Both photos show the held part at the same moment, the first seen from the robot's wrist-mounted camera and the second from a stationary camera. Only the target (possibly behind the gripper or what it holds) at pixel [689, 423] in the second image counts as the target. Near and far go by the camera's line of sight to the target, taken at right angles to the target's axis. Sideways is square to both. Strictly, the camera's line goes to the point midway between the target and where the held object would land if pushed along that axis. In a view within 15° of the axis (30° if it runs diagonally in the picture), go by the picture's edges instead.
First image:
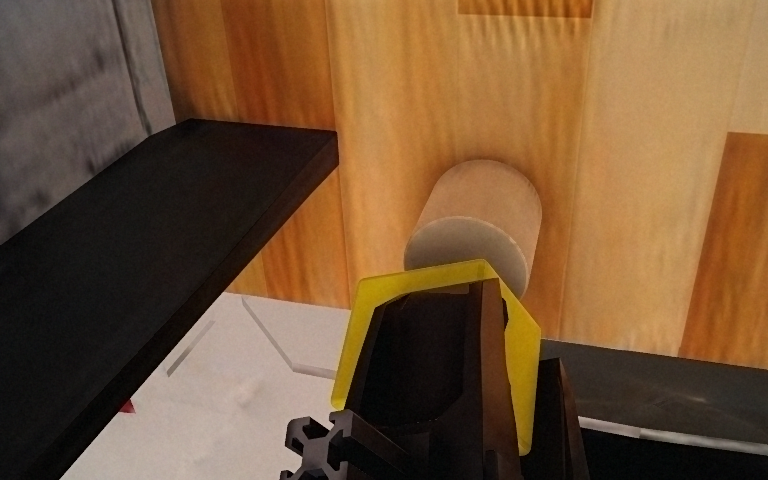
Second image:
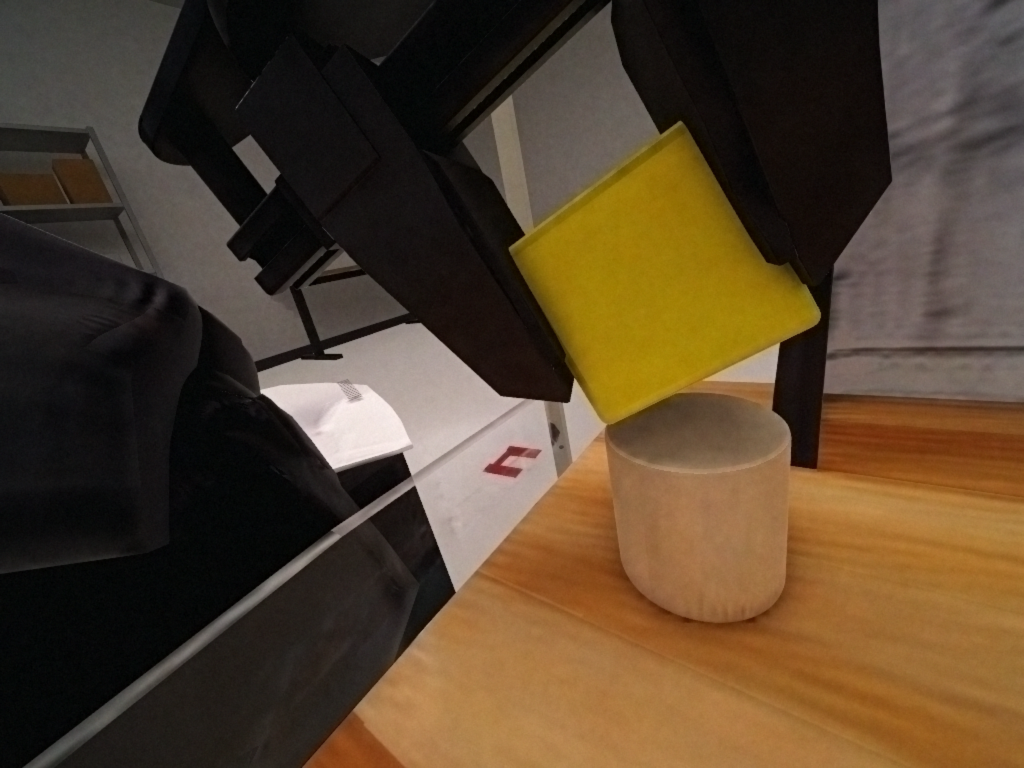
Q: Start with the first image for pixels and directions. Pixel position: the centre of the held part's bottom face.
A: (451, 302)

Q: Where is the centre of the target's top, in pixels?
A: (464, 272)

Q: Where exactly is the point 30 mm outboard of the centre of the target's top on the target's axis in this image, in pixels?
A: (434, 359)

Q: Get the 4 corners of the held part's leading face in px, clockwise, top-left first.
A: (356, 276), (486, 255), (543, 327), (423, 339)

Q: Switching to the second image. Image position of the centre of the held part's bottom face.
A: (687, 358)

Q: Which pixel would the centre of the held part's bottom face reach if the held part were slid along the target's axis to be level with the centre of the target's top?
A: (690, 421)

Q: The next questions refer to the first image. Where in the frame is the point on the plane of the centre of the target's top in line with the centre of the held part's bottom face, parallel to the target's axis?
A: (461, 272)

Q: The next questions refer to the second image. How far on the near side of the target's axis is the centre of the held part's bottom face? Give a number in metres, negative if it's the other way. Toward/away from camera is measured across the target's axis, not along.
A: -0.001

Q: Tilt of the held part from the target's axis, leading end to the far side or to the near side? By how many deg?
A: Near side, 2.6 degrees

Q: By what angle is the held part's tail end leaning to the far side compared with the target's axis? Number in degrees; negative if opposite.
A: 2.6

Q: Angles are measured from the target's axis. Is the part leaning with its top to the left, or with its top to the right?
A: Top to the left

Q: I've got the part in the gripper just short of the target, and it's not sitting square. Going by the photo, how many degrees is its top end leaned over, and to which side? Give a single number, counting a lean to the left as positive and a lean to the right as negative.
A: 24.0°

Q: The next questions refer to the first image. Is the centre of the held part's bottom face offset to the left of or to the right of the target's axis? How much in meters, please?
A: Left, 0.001 m

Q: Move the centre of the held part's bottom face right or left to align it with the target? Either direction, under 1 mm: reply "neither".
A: neither
